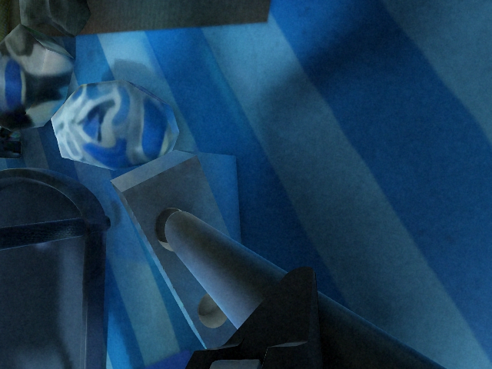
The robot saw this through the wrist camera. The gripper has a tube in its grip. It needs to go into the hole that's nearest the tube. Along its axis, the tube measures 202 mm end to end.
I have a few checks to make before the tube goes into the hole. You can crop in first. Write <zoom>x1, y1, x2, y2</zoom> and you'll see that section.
<zoom>100, 130, 320, 350</zoom>
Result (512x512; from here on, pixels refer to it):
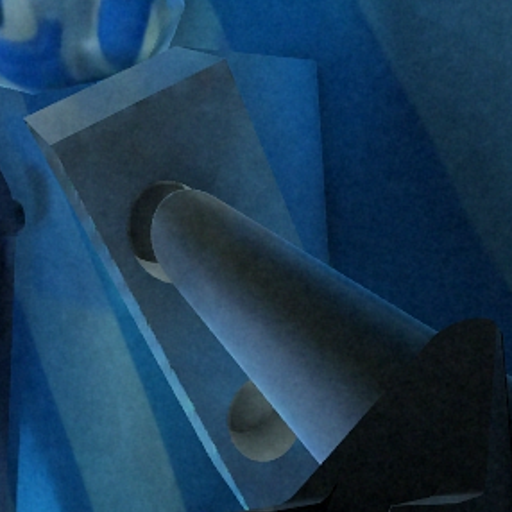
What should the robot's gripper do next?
Tilt the tube's back end 7° right and 7° down in the image, pivoting on its leading end. Shift the tube 1.8 mm left and 1.6 mm down in the image. Then guide it straight in.
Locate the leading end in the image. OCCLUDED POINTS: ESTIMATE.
(199, 243)
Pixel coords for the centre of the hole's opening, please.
(173, 233)
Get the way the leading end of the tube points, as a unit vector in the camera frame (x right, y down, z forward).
[-0.42, -0.07, 0.90]
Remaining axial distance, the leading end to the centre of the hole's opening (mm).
16.2 mm
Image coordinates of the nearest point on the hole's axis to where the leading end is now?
(193, 250)
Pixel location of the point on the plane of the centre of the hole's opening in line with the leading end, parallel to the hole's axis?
(179, 226)
